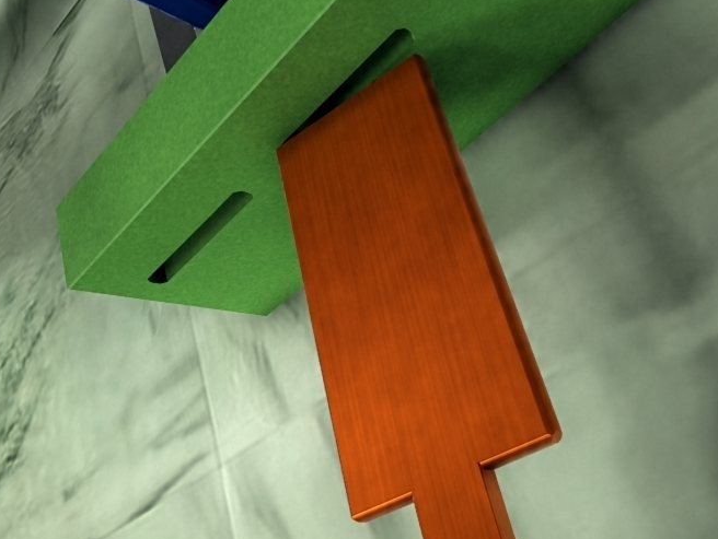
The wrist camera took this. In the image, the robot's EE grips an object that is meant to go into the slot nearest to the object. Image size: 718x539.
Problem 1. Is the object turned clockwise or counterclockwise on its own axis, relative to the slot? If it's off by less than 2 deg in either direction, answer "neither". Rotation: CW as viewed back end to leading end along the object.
clockwise

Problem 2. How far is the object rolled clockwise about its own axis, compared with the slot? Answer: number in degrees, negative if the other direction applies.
9

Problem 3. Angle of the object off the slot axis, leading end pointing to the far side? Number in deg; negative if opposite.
1

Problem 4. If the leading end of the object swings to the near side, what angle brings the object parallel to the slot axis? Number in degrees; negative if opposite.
1

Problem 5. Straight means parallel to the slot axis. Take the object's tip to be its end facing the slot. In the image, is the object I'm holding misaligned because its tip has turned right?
Yes

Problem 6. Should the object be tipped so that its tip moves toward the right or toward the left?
Its tip should move toward the left.

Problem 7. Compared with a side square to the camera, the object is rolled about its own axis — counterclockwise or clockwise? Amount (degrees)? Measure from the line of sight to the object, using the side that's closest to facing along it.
counterclockwise, 27 deg

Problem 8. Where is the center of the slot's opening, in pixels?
(344, 95)

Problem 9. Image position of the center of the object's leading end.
(347, 105)

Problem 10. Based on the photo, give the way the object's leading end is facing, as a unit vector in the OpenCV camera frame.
[-0.25, -0.83, 0.50]

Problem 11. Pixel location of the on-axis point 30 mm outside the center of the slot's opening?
(381, 182)

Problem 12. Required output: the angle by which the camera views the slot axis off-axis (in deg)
49 deg

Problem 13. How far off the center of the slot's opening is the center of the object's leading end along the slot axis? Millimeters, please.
3 mm

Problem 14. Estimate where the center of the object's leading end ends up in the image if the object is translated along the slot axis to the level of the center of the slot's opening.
(343, 95)

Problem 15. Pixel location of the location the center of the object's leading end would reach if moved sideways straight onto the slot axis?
(348, 104)
